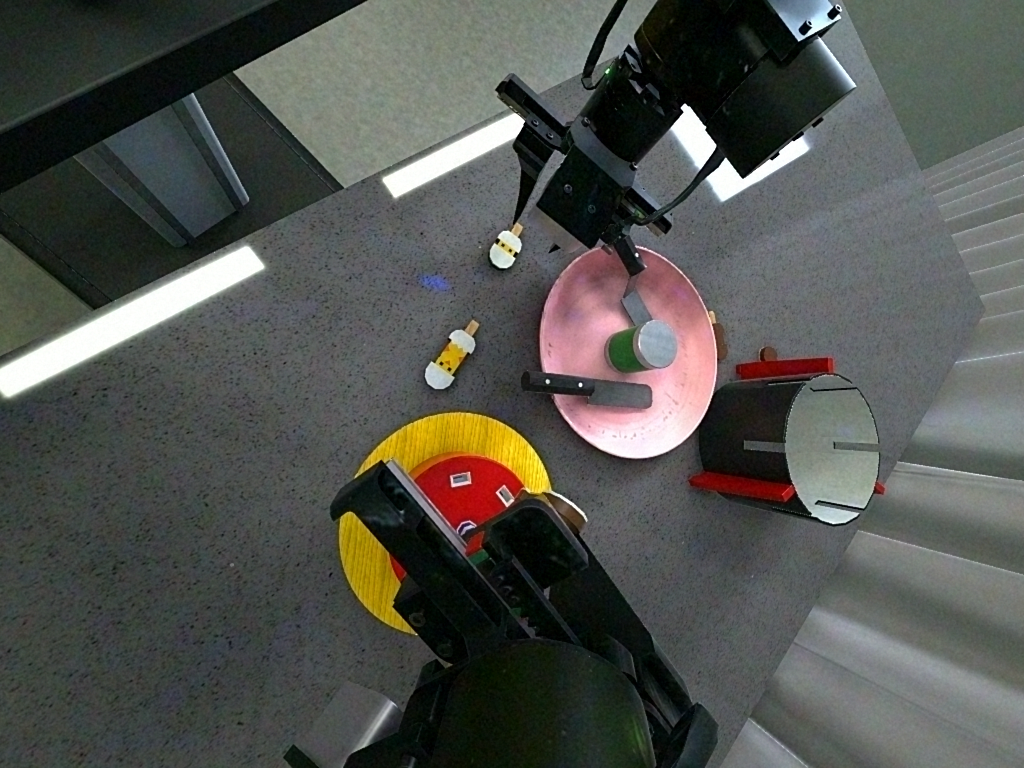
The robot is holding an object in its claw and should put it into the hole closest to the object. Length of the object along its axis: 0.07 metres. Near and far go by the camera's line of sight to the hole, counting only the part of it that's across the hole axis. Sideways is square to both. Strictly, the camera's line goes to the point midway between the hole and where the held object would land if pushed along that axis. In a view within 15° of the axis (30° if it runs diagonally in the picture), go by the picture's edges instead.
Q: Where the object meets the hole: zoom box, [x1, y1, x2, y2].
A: [460, 440, 560, 540]
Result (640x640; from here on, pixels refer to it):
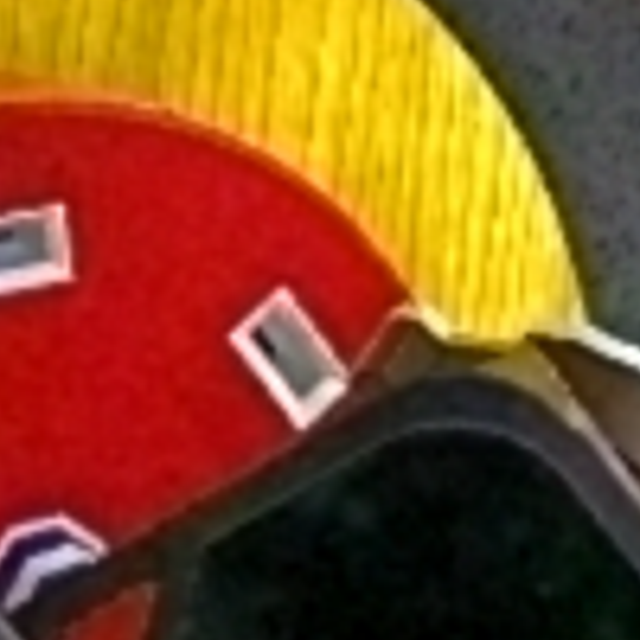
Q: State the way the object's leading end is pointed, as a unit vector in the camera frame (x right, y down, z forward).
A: [-0.39, 0.19, 0.90]
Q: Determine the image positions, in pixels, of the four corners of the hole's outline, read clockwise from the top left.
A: [242, 337], [281, 301], [340, 381], [302, 417]
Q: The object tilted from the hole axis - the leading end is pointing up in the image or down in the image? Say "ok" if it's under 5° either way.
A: Down
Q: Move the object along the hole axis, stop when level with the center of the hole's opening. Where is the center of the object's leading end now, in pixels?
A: [288, 355]
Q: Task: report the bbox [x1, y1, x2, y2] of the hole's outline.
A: [242, 301, 340, 417]
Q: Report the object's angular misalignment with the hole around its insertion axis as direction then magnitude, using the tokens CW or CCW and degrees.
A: CCW 10
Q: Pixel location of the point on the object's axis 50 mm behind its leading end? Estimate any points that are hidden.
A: [609, 452]
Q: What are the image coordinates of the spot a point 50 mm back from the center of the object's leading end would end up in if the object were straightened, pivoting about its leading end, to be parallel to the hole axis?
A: [592, 526]
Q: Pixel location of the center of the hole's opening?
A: [292, 359]
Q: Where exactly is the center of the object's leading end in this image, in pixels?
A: [370, 401]
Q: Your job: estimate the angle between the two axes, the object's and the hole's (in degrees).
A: 7°
